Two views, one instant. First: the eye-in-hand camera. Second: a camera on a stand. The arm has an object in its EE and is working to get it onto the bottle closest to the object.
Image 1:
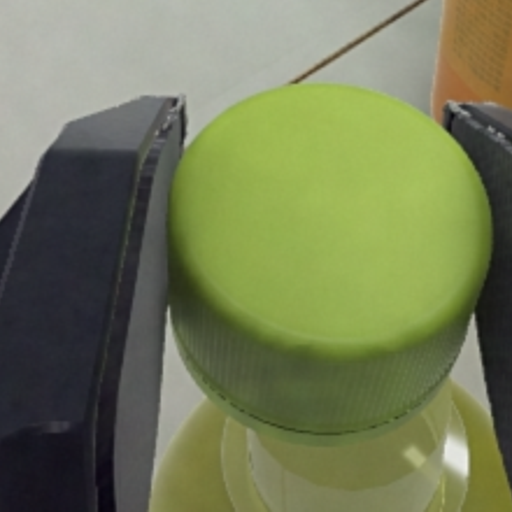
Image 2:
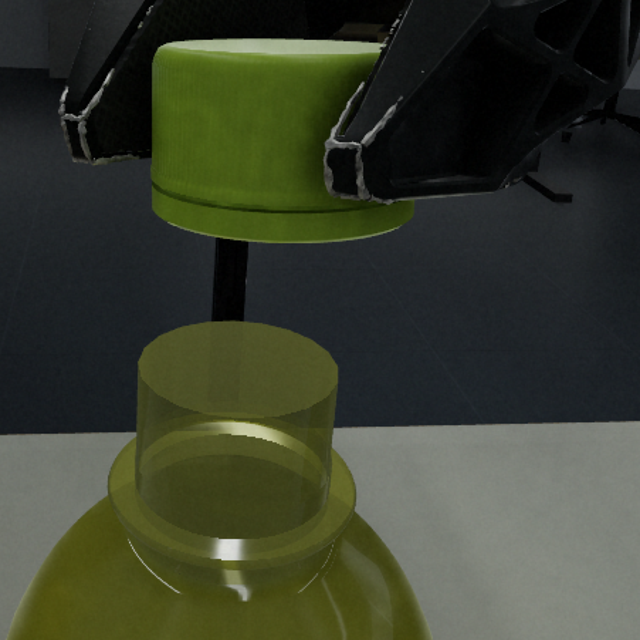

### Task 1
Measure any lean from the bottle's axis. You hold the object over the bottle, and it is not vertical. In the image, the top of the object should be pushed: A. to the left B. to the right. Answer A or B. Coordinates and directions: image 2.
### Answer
B

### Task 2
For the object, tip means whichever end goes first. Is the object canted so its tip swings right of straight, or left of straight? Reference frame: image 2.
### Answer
Right

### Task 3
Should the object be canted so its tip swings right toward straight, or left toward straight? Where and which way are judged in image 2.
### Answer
Left

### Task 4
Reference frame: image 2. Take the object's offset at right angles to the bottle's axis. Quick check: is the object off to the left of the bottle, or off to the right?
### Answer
It's off to the right.

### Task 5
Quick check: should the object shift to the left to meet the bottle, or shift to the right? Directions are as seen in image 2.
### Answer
It should shift to the left.

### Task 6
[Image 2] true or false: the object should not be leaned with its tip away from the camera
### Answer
false

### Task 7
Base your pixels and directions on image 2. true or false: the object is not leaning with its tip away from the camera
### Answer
true
